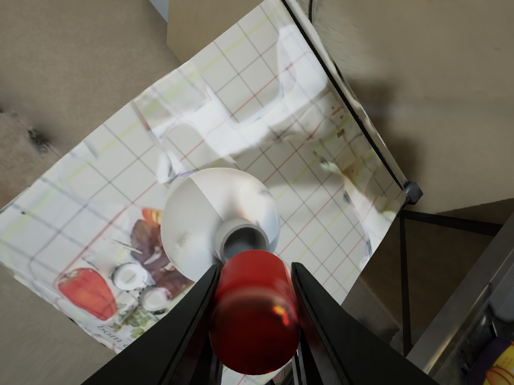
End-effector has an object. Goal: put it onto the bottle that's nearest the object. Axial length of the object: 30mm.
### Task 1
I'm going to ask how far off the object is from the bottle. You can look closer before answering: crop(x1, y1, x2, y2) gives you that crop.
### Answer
crop(160, 160, 370, 370)
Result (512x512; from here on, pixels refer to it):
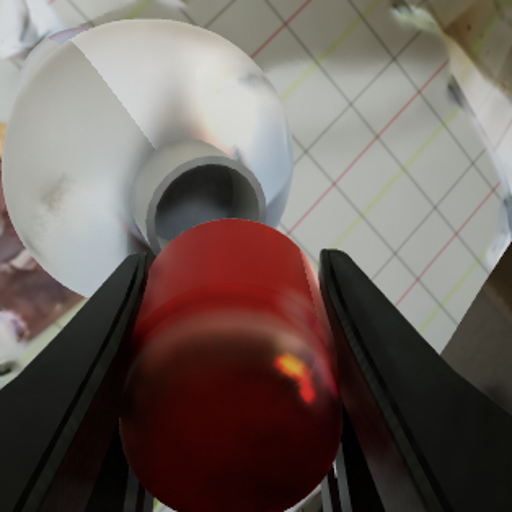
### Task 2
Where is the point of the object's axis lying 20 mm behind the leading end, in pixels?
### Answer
[232, 379]
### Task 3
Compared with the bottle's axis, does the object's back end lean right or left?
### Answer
Left
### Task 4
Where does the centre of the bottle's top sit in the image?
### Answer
[208, 217]
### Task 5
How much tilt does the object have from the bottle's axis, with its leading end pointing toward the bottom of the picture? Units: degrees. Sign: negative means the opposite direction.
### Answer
-4
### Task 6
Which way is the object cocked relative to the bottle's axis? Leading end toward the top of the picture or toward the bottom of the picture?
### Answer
Up
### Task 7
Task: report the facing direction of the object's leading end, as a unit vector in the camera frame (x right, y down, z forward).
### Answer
[-0.01, -0.16, 0.99]
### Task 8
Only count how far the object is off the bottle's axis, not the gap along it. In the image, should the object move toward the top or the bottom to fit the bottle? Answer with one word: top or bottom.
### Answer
top
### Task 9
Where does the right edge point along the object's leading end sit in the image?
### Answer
[319, 299]
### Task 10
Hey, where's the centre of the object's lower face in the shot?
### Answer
[231, 297]
